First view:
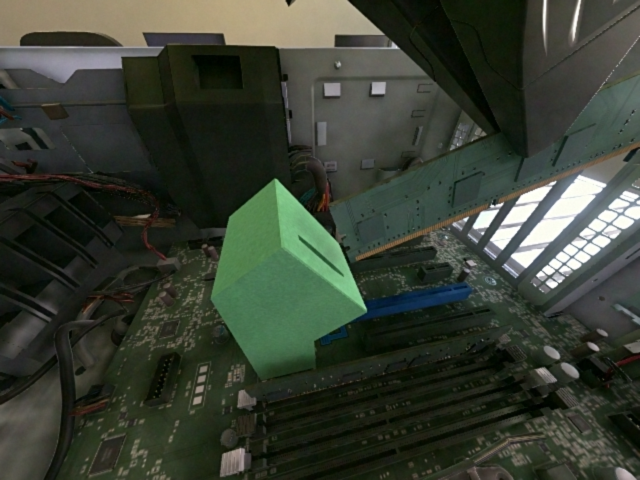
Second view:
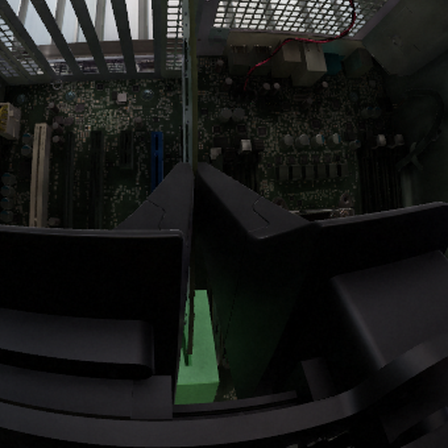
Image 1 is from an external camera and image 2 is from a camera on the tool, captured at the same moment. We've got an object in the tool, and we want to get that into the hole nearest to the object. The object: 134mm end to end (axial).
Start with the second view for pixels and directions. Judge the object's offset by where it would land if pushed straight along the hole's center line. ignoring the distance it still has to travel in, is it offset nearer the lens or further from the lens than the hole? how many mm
nearer the lens, 4 mm

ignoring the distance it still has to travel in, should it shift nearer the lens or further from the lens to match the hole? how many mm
further from the lens, 4 mm

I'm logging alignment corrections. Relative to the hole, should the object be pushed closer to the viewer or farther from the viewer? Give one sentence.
It should be pushed farther from the viewer.

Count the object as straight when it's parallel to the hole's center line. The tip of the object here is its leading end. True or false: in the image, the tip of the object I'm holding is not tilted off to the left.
True

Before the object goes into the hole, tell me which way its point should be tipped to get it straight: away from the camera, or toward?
Away
